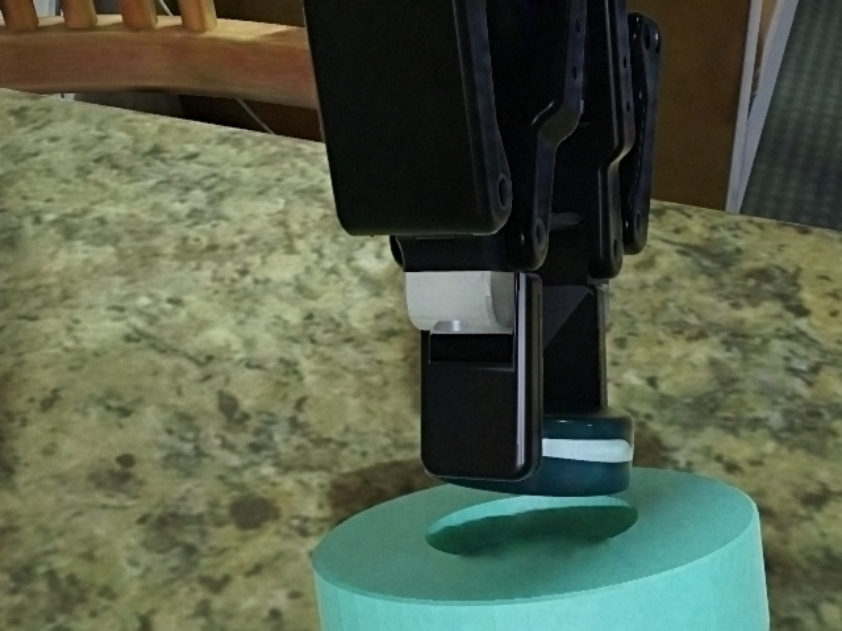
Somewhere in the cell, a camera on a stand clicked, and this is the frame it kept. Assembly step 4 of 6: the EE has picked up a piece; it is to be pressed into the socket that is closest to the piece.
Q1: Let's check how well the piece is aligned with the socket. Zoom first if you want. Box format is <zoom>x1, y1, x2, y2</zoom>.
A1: <zoom>300, 181, 750, 631</zoom>
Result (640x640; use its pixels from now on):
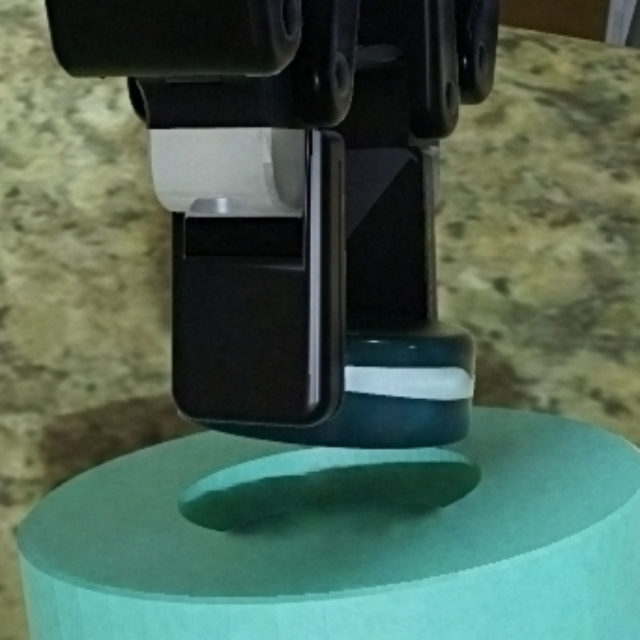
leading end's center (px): (322, 422)
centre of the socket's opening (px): (328, 486)
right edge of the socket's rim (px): (480, 469)
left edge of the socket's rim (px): (177, 503)
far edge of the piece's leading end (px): (317, 401)
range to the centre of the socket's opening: 25.4 cm
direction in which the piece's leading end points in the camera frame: [-0.06, 1.00, 0.03]
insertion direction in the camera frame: [0.13, 0.99, 0.11]
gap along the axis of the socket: 8 mm
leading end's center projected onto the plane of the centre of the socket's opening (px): (329, 480)
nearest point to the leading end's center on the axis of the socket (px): (321, 428)
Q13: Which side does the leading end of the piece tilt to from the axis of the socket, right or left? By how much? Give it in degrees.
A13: 11° left
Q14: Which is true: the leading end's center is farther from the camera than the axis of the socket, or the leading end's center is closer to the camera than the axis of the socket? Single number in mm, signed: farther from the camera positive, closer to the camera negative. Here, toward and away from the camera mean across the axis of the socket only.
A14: 3
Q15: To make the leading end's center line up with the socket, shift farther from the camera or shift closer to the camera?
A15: closer
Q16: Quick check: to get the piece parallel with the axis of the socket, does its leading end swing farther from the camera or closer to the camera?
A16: farther
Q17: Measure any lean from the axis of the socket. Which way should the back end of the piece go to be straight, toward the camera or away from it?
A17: Toward the camera, by 5°.
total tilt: 12°
